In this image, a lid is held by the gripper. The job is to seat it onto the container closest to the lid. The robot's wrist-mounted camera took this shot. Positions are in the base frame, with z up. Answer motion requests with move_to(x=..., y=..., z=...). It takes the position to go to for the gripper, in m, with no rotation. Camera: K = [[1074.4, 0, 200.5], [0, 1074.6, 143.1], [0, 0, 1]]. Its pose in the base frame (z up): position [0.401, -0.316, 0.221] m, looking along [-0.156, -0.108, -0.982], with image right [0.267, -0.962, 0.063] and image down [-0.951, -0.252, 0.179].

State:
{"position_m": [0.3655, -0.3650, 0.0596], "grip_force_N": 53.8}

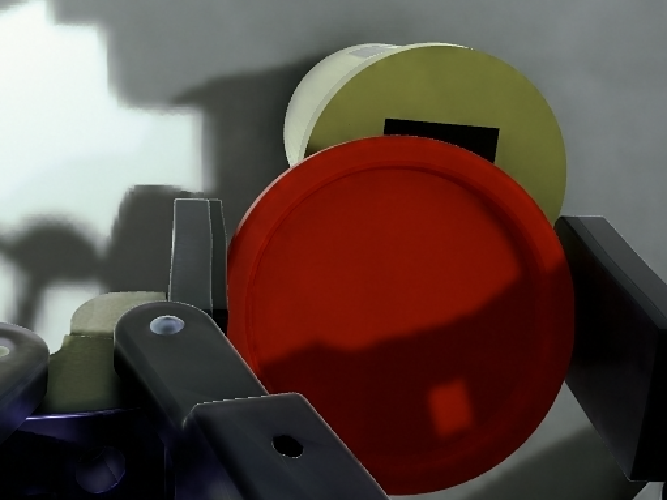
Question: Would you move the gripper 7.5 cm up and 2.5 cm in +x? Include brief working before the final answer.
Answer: Now at [0.3655, -0.3650, 0.0596]
Move by [0.0250, 0.0000, 0.0750]
x: 0.3655 + 0.0250 = 0.3905
y: -0.3650 + 0.0000 = -0.3650
z: 0.0596 + 0.0750 = 0.1346
=> move_to(x=0.3905, y=-0.3650, z=0.1346)

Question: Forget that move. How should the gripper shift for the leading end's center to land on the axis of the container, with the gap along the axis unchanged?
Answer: move_to(x=0.3822, y=-0.3745, z=0.0596)
